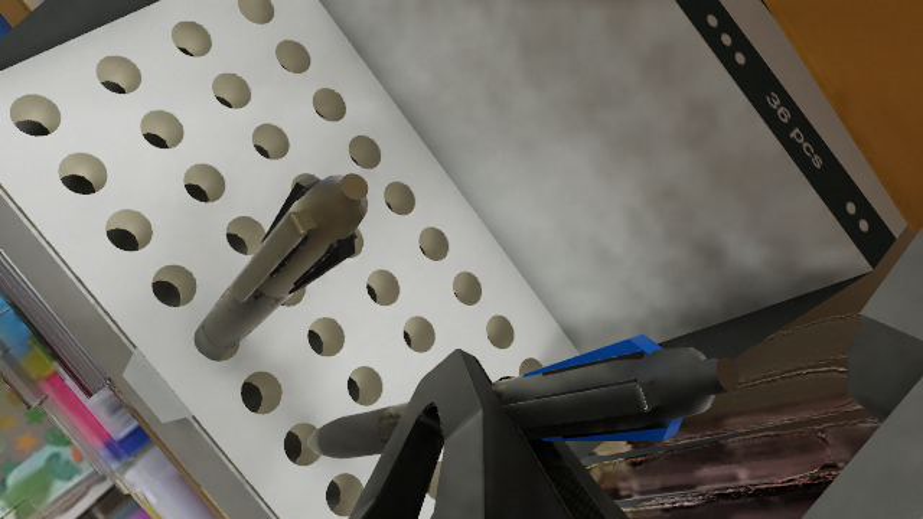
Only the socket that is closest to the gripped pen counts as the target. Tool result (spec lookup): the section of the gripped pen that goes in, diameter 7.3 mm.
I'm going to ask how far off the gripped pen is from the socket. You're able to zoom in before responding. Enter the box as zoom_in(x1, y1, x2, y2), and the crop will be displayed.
zoom_in(240, 360, 390, 510)
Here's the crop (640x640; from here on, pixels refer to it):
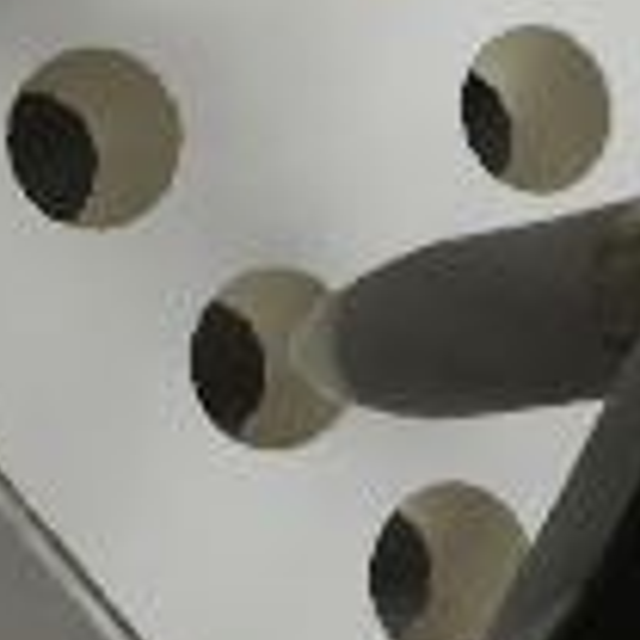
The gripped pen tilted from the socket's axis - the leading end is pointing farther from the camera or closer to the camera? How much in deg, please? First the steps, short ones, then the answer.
If it were straight, the gripped pen would be seen about 22° from end-on
It's seen about 24° from end-on
Its tail end leans 24 - 22 = 2° farther from the camera, so its leading end points closer to the camera
So: 2° closer
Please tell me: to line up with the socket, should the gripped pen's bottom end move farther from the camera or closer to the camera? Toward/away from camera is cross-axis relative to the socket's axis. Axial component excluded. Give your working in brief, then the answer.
Leading end at [306, 353], socket at [276, 358]
Gap along the axis ≈ 0.2 mm
Pushed straight in, it lands at [305, 353]
Its miss has a component of 29.4 px farther from the camera
Scale that way ≈ 14.44 px/mm
Offset = 29.4 / 14.44 = 2.0 mm
So: closer
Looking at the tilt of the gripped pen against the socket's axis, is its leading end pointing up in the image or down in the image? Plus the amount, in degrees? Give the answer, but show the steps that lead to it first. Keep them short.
Leading end at [306, 353]
30 mm back along its center line: [513, 319]
If it were straight, that would be at [501, 315]
The difference has a component of 5.8 px down in the image
At about 17.29 px/mm, that's 5.8 / 17.29 = 0.3 mm
Its tail end leans asin(0.3 / 30) = 1° that way, so its leading end points up in the image
So: 1° up
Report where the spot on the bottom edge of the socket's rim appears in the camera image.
[290, 451]
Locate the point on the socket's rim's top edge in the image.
[262, 266]
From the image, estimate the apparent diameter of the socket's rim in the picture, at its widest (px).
186
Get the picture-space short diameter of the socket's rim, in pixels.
171
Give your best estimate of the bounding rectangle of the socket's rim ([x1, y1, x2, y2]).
[189, 266, 360, 451]
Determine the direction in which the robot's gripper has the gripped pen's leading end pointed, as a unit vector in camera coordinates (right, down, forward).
[-0.56, 0.25, 0.79]
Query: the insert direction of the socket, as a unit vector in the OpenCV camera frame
[-0.53, 0.26, 0.80]
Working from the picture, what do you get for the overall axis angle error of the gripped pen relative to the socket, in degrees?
1
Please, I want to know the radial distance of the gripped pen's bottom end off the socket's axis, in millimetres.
2.0
